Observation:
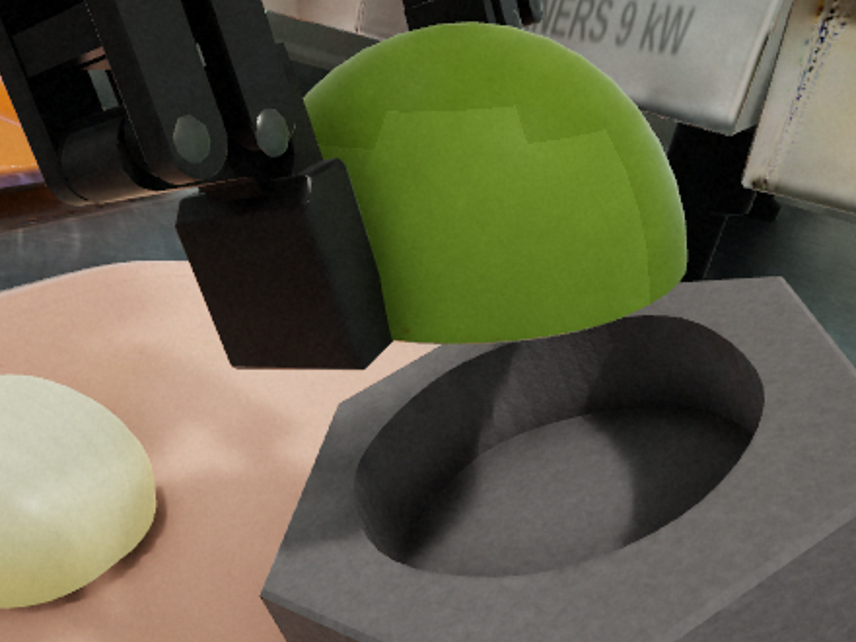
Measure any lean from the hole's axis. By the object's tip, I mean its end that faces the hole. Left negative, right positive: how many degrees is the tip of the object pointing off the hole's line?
-20.6°
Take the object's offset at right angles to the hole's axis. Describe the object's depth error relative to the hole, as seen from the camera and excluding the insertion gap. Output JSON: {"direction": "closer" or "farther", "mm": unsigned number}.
{"direction": "farther", "mm": 2.1}
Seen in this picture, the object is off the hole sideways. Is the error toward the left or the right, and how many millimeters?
Toward the left, 0.8 mm
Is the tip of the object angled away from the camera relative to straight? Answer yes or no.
yes
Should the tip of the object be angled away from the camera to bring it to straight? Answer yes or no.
no
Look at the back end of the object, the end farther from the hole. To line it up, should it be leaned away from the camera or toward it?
Away
